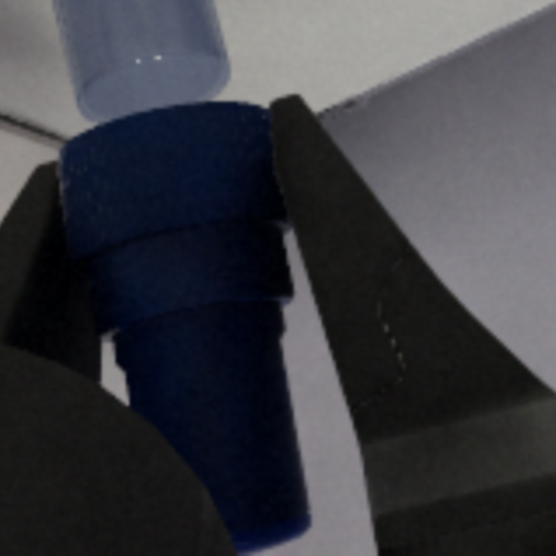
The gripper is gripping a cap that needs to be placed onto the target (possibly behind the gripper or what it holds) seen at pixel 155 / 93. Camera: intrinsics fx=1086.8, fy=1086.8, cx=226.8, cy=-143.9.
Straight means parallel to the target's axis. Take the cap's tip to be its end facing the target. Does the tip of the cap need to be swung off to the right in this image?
No.
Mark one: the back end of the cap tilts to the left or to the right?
left
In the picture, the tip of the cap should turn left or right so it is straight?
left
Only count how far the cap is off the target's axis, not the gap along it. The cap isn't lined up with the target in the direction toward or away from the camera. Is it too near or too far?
Too far
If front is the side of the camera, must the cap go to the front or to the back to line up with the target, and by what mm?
To the front, 1.6 mm.
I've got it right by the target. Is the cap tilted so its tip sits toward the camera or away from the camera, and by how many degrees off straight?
Tip toward the camera, 7.0°
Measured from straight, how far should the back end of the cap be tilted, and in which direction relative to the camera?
7.0°, toward the camera
